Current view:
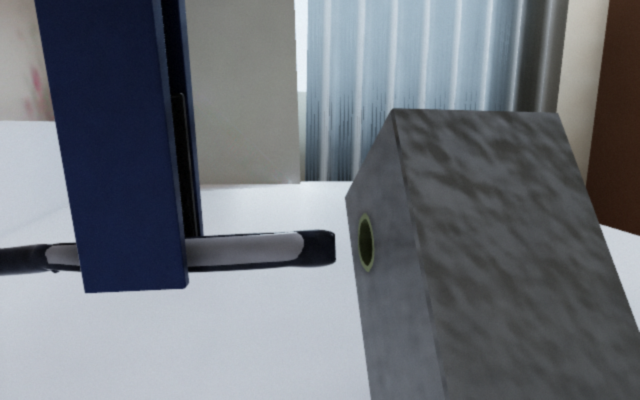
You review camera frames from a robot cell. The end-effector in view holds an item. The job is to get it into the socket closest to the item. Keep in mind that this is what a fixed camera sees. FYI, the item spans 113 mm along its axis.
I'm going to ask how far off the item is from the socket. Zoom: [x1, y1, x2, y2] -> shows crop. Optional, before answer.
[170, 90, 420, 340]
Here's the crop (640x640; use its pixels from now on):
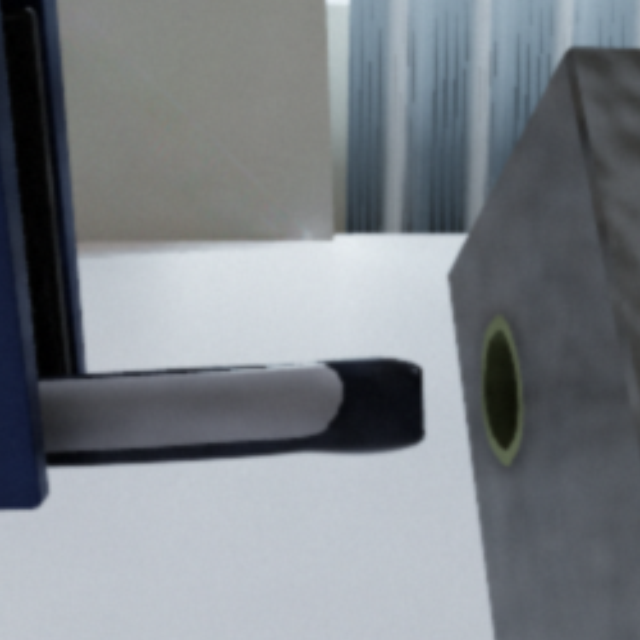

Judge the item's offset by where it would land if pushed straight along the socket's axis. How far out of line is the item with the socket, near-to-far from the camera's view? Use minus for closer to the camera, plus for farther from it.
+5.6 mm

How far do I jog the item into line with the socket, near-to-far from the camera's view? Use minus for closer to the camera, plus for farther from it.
-5.6 mm

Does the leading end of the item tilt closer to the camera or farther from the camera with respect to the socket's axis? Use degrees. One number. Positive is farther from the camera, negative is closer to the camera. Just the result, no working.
-12.6
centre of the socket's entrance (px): (500, 390)
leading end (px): (423, 403)
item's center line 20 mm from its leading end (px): (242, 409)
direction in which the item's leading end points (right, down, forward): [1.00, -0.04, -0.02]

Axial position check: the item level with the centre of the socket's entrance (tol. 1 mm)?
no
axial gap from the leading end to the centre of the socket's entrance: 7.2 mm
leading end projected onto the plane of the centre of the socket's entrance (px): (486, 401)
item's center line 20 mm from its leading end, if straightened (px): (241, 409)
